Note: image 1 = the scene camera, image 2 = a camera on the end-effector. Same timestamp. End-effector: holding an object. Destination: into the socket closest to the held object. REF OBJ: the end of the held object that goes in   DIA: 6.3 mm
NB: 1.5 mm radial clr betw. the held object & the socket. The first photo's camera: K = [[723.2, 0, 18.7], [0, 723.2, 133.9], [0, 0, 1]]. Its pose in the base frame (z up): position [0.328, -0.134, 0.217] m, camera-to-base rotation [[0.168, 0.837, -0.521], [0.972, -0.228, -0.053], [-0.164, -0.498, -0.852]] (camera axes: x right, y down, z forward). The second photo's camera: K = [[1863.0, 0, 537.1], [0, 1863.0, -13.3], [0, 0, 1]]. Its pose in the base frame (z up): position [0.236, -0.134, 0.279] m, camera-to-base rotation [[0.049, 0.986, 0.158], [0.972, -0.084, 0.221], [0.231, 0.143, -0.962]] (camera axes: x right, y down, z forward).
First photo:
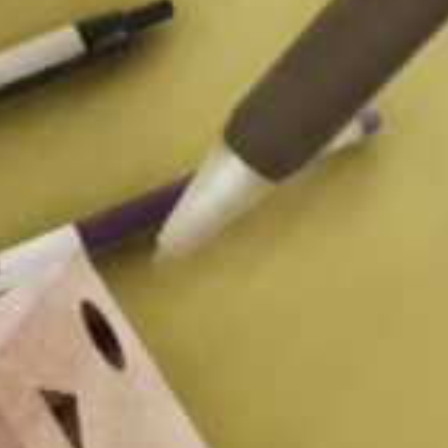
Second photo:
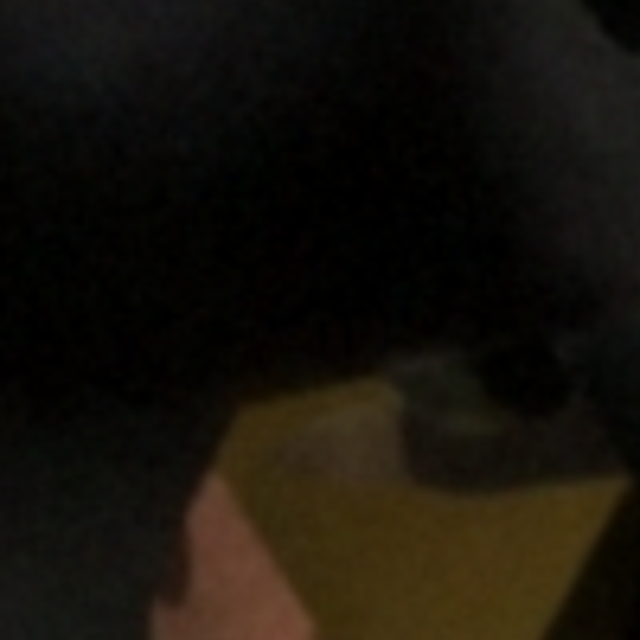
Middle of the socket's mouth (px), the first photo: [103, 334]
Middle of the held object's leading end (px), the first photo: [154, 263]
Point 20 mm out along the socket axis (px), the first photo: [252, 251]
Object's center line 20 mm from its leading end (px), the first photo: [261, 145]
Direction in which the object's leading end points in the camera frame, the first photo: [-0.50, 0.73, 0.46]
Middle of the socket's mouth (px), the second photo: [168, 550]
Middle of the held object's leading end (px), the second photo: [261, 458]
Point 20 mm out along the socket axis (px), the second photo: [399, 511]
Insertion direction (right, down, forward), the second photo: [-0.97, 0.20, 0.16]
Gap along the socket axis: 8.8 mm
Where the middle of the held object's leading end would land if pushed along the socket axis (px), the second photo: [161, 475]
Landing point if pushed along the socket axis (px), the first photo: [94, 298]

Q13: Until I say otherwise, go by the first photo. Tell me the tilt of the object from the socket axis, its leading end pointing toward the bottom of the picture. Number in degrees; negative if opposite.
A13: +15

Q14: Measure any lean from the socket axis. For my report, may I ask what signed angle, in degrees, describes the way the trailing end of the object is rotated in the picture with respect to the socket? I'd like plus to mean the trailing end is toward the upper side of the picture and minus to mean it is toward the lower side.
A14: +15°

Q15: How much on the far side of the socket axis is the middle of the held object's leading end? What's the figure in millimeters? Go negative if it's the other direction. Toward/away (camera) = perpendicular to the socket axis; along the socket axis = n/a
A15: +4.3

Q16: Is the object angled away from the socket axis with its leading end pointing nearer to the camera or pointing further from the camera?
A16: Further

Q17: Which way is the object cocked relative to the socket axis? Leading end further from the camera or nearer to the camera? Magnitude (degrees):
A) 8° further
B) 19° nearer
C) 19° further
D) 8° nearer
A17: C

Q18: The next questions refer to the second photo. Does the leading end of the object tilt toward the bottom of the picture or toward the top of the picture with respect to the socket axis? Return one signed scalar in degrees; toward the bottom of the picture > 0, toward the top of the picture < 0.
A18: -2
